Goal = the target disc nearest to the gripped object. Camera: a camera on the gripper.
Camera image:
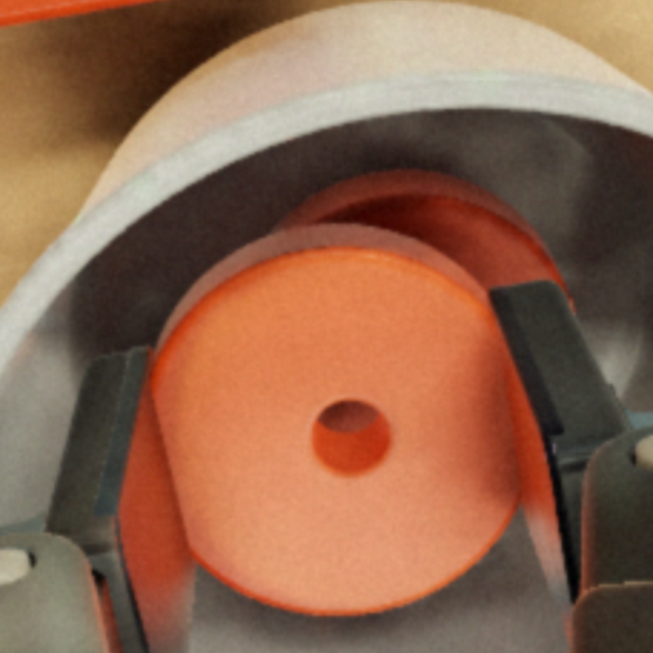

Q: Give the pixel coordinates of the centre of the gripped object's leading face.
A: x=335, y=402

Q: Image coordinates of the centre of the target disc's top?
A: x=407, y=359

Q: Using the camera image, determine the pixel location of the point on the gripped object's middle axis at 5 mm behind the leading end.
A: x=336, y=420

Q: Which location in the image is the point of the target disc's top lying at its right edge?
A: x=580, y=331

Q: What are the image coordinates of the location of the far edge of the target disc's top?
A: x=430, y=509

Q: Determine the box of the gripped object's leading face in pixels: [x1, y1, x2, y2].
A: [148, 221, 521, 570]

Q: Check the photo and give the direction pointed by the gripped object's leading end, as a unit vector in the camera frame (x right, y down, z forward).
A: [0.00, -0.29, 0.96]

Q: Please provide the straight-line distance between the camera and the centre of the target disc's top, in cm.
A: 17.8 cm

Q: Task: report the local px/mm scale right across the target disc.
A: 9.2

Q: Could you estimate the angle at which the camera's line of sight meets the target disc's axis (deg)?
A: 25.3°

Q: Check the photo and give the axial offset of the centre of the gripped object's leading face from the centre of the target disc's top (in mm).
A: 14 mm

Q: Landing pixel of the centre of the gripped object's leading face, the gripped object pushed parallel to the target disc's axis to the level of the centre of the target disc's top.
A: x=328, y=344

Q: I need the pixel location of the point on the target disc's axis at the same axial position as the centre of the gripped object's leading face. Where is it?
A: x=420, y=418

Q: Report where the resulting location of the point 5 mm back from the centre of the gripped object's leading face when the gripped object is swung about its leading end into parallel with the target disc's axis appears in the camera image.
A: x=337, y=424

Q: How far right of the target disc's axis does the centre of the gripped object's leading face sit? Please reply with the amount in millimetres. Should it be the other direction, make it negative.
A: -8

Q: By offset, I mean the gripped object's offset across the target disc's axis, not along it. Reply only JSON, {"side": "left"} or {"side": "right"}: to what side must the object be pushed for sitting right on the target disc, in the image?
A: {"side": "right"}

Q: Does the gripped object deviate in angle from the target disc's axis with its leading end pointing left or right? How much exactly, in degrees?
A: Right, 0.3°

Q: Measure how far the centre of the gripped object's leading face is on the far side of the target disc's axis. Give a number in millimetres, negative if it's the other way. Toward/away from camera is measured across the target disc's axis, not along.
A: -3

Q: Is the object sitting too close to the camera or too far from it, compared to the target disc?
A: Too close

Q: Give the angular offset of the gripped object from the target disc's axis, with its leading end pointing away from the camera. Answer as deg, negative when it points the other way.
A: +5.2

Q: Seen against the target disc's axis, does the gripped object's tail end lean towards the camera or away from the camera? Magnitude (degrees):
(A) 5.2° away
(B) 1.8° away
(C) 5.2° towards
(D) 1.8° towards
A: C

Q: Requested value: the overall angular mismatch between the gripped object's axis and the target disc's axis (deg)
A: 5.2°
